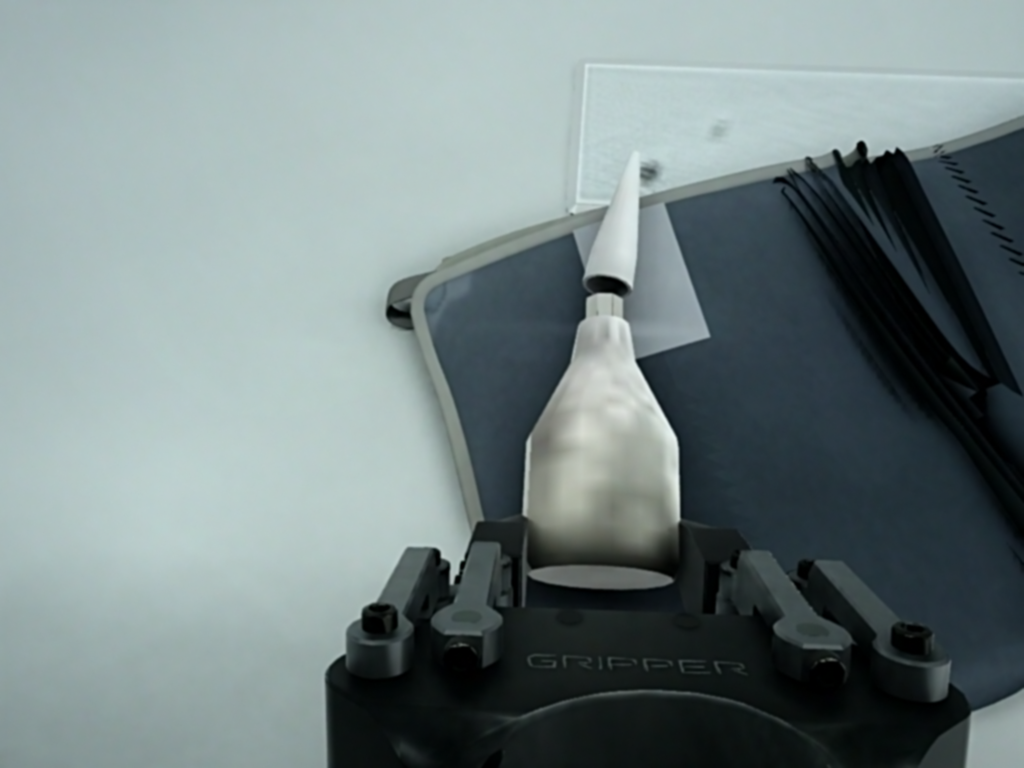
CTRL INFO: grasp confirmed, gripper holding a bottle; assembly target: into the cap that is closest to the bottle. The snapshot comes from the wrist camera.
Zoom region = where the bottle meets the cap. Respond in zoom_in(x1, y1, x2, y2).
zoom_in(510, 240, 710, 440)
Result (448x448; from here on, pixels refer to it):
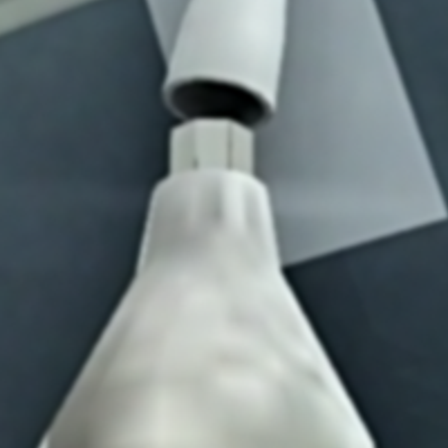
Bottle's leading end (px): x=211, y=138
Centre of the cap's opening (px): x=217, y=104
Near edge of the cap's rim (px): x=222, y=82
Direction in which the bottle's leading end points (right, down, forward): [0.06, -0.92, 0.38]
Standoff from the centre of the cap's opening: 5.0 mm
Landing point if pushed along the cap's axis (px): x=217, y=107

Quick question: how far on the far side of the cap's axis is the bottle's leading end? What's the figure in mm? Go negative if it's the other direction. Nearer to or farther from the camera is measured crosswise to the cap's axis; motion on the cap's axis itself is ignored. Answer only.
0.7

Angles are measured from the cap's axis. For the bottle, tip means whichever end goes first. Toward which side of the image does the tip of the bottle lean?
Left

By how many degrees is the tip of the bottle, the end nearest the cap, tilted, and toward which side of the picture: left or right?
10° to the left

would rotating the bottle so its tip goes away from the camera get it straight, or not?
no

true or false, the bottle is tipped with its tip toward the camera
false
